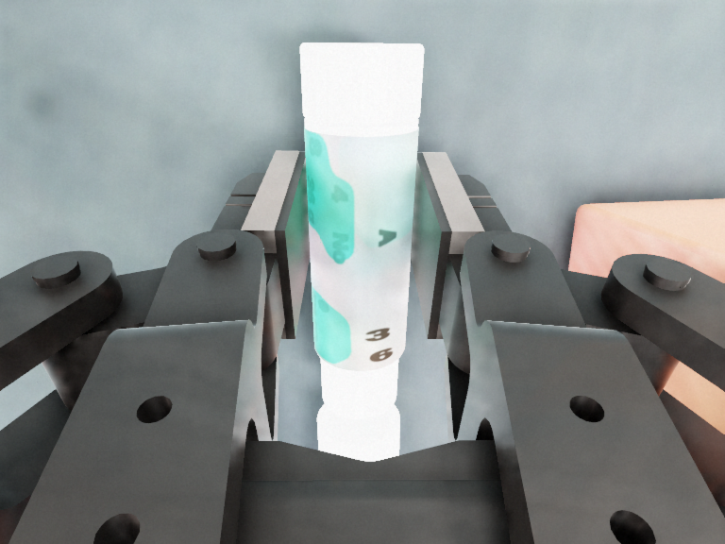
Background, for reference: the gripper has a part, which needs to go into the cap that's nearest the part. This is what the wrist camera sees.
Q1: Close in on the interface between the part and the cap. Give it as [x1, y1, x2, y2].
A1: [160, 80, 560, 480]
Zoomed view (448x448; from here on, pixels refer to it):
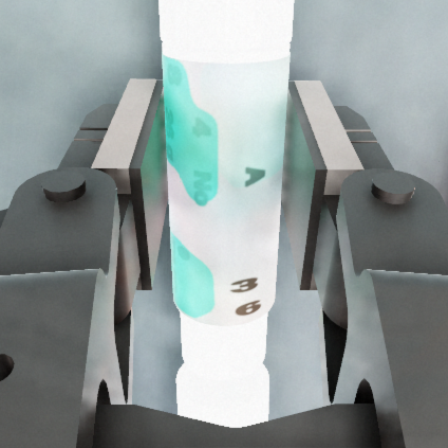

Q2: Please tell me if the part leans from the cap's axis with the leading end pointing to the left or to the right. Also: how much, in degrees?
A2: 1 degree left

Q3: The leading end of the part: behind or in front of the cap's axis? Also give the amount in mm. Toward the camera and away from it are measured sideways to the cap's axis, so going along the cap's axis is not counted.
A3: 2 mm in front

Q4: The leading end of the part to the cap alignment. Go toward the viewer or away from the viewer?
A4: Away

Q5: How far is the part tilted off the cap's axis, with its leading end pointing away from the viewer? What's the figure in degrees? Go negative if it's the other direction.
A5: 7

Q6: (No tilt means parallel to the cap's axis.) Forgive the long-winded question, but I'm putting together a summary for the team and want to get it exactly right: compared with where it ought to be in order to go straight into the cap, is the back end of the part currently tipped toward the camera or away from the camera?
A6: Toward
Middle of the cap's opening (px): (222, 376)
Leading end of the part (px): (223, 350)
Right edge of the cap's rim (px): (263, 375)
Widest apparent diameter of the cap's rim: 81 px
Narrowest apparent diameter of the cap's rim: 51 px
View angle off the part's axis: 48 degrees
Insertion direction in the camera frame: [0.01, 0.94, 0.34]
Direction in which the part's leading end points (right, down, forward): [-0.01, 0.89, 0.45]
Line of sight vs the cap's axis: 53 degrees
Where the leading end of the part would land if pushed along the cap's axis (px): (224, 382)
